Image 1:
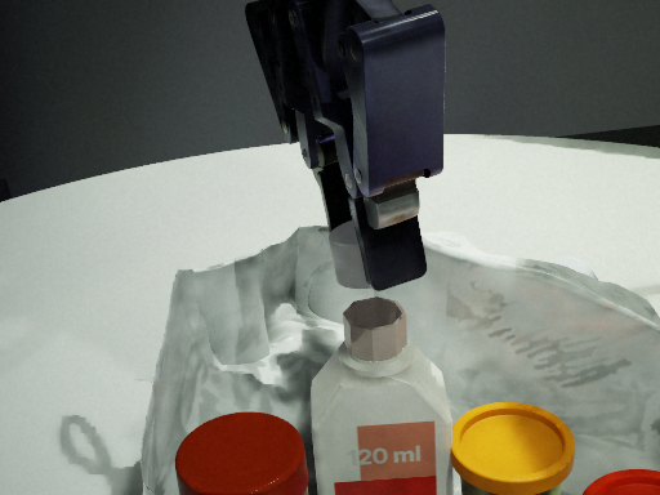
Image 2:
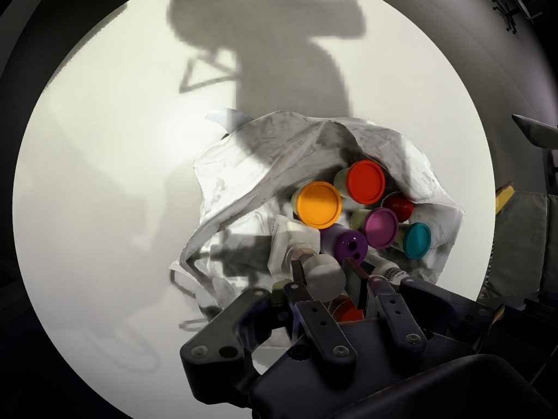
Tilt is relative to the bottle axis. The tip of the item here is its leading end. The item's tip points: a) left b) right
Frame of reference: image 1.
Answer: b
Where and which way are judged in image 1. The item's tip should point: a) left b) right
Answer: a
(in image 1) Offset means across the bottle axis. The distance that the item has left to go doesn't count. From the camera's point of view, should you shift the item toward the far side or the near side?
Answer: The far side
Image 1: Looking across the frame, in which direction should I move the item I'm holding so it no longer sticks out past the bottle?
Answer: To the left.
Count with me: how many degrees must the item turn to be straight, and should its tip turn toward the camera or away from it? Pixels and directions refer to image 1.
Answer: 8 degrees, away from the camera.
